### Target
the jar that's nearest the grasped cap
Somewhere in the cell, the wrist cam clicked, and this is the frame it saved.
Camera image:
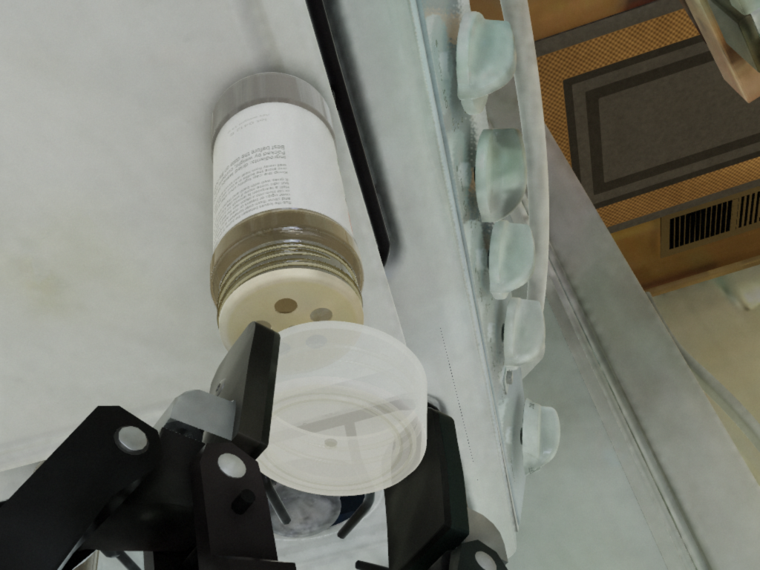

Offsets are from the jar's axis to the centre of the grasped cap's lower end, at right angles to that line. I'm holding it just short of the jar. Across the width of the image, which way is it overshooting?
To the right.
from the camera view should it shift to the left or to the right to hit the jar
to the left
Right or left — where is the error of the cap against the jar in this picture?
Right
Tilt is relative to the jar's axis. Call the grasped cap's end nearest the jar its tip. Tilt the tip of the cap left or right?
Left
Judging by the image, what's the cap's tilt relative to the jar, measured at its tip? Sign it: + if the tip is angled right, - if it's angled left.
11°
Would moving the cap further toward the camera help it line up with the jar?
No
